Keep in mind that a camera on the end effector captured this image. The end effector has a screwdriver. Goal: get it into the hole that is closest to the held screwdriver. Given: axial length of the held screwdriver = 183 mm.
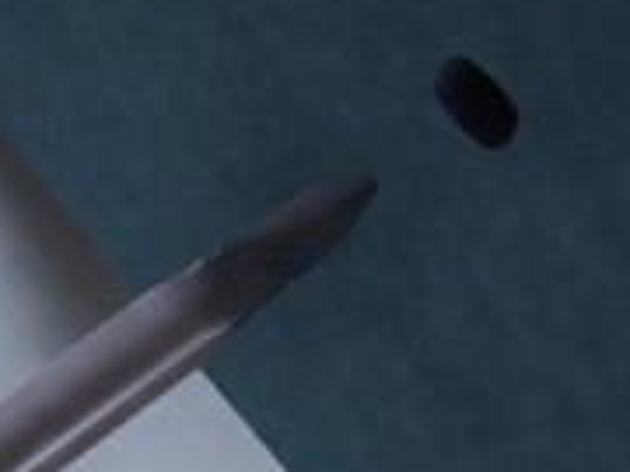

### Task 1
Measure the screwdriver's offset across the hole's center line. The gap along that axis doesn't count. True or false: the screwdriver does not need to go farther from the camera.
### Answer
True
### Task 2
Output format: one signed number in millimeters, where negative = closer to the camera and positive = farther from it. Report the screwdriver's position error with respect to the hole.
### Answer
4.1
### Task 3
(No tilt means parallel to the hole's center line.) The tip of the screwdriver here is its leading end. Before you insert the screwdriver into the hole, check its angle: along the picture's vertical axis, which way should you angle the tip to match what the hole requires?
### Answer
Up
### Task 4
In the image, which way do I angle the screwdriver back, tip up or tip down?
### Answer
Tip up
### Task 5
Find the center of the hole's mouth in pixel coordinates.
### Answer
(475, 102)
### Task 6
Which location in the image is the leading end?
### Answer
(372, 181)
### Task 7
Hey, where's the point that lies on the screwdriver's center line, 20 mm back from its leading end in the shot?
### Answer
(92, 389)
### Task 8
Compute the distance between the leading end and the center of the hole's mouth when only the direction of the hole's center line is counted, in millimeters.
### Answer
5.2 mm
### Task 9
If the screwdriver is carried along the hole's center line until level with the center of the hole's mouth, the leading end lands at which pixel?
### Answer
(441, 127)
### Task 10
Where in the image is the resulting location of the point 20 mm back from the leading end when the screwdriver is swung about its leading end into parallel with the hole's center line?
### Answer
(102, 394)
